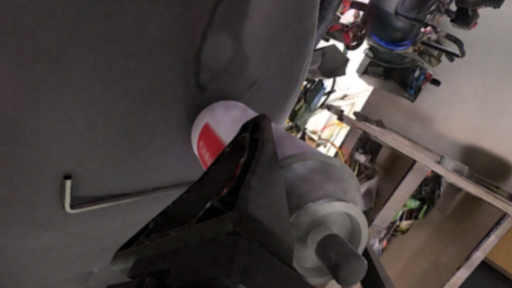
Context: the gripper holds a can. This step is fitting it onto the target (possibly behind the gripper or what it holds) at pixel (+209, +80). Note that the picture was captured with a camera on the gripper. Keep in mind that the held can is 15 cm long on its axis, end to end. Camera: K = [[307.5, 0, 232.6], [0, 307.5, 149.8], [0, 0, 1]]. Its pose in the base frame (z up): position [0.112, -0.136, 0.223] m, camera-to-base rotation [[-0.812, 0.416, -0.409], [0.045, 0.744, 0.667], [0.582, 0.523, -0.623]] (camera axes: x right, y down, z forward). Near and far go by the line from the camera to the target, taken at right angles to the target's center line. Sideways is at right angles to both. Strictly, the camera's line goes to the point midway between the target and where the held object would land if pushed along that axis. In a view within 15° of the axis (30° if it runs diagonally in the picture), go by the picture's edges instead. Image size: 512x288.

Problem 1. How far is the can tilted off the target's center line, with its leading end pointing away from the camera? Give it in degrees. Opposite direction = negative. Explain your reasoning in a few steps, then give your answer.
If it were straight, the can would be seen about 49° from end-on
It's seen about 21° from end-on
Its rear end leans 49 - 21 = 28° closer to the camera, so its leading end points farther from the camera
Answer: 28

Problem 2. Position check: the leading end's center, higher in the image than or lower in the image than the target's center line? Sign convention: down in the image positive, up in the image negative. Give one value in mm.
23.2

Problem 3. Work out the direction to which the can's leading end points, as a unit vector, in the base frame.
[-0.29, 0.36, -0.89]

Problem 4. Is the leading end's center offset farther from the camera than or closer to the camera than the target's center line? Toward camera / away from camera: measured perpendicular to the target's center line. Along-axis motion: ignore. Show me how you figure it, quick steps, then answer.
Leading end at (226, 135), target at (209, 80)
Gap along the axis ≈ 18.7 mm
Pushed straight on, it lands at (212, 123)
Its miss has a component of 29.0 px farther from the camera
Scale that way ≈ 1.01 px/mm
Offset = 29.0 / 1.01 = 28.7 mm
Answer: Farther

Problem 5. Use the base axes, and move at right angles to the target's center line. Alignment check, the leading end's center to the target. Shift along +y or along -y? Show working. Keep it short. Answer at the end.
Move down in the image ≈ -23.2 mm, along [0.80, 0.60, 0.00]
Move farther from the camera ≈ -28.7 mm, along [-0.60, 0.80, 0.00]
y: -23.2 × 0.6 + -28.7 × 0.8 = -36.9 mm
Answer: -y

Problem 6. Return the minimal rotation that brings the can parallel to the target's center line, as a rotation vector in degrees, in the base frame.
[-22, -17, 0]
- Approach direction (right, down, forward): [-0.58, -0.52, 0.62]
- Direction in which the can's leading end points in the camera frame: [-0.27, -0.31, 0.91]
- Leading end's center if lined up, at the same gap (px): (224, 91)
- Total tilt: 28 degrees
